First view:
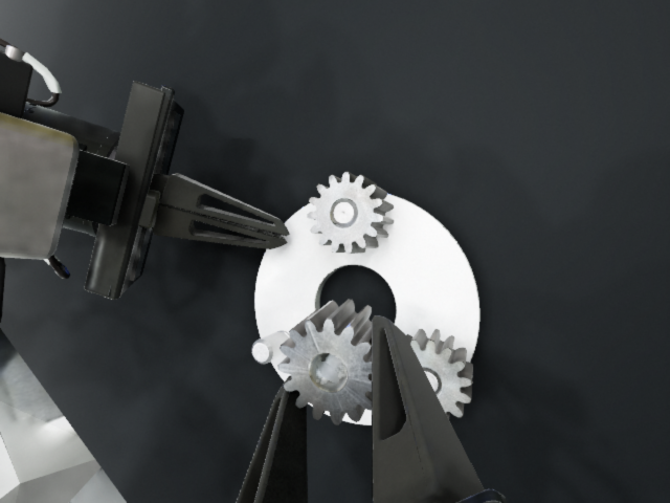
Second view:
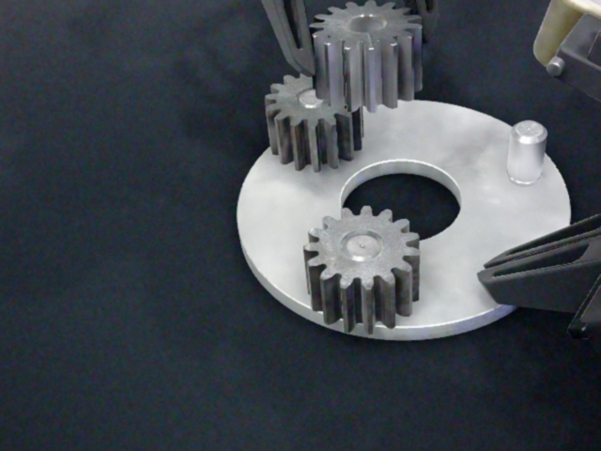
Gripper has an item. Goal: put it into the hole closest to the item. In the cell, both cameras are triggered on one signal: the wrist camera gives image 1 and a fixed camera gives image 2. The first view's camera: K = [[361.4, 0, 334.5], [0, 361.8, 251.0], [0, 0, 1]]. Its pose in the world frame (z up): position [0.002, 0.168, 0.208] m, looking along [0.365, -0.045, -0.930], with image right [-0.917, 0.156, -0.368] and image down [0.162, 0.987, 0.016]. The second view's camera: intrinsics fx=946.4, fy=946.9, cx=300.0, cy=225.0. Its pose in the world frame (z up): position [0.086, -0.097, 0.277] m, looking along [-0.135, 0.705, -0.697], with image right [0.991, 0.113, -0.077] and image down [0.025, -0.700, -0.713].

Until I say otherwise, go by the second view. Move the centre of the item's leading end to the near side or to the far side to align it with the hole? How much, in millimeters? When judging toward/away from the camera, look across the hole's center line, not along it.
Near side, 11 mm
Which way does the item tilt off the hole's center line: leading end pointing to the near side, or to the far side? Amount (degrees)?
Near side, 8°
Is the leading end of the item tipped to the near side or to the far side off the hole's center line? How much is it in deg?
Near side, 8°
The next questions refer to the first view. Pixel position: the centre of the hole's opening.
(353, 307)
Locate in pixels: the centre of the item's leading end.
(348, 345)
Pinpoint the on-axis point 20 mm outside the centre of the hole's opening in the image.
(341, 313)
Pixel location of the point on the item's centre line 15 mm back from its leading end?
(337, 359)
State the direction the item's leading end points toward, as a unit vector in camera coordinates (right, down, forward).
[0.34, -0.15, 0.93]
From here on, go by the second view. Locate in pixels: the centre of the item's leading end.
(367, 86)
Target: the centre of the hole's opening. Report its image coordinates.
(400, 199)
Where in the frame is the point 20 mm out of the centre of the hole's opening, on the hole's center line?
(400, 162)
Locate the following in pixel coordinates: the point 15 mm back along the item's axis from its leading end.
(366, 50)
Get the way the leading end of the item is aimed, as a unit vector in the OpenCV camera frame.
[0.07, 0.80, 0.59]
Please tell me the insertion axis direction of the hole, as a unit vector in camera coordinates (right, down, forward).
[0.08, 0.71, 0.70]
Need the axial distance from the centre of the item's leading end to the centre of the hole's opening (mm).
50 mm
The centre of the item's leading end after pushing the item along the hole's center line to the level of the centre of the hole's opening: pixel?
(370, 182)
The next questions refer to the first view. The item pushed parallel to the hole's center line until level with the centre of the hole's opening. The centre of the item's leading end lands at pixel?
(377, 322)
